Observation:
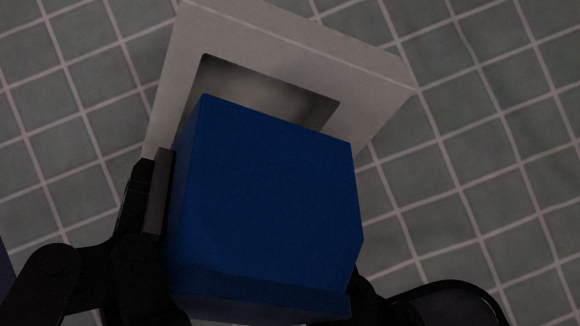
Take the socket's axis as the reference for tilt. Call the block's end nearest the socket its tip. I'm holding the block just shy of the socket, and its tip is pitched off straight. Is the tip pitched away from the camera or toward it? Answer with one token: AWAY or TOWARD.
TOWARD
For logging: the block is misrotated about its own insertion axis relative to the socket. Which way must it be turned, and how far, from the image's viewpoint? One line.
counterclockwise 5 degrees
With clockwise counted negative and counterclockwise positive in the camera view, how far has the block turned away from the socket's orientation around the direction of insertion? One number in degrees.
-5°
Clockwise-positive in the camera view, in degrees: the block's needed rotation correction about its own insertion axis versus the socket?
-5°
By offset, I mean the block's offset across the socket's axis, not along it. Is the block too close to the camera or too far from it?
Too close
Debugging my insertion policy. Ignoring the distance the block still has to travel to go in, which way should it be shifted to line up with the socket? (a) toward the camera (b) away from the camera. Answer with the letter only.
b
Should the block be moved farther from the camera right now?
Yes
